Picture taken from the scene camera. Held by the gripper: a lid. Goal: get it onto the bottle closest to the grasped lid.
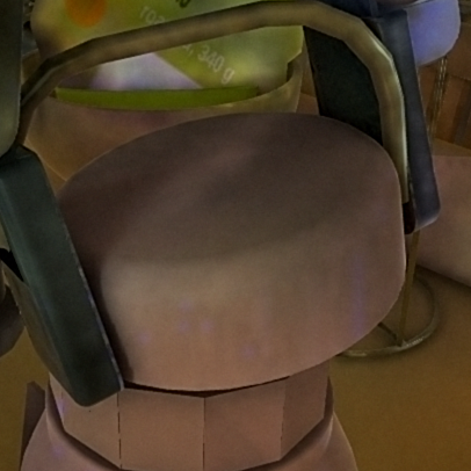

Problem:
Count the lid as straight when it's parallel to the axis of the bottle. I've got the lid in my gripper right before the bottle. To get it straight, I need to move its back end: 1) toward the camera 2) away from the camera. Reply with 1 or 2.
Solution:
2
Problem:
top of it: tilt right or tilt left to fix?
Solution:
right
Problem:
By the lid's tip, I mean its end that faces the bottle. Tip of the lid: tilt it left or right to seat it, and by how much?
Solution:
Left by 11°
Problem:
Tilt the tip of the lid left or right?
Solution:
Left
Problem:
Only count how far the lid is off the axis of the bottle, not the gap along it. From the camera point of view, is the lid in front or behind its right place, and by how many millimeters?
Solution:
In front, 3.4 mm
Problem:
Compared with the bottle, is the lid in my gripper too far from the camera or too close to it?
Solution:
It's too close to the camera.
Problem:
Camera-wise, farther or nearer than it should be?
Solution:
Nearer
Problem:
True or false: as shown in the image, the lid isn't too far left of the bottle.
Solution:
True
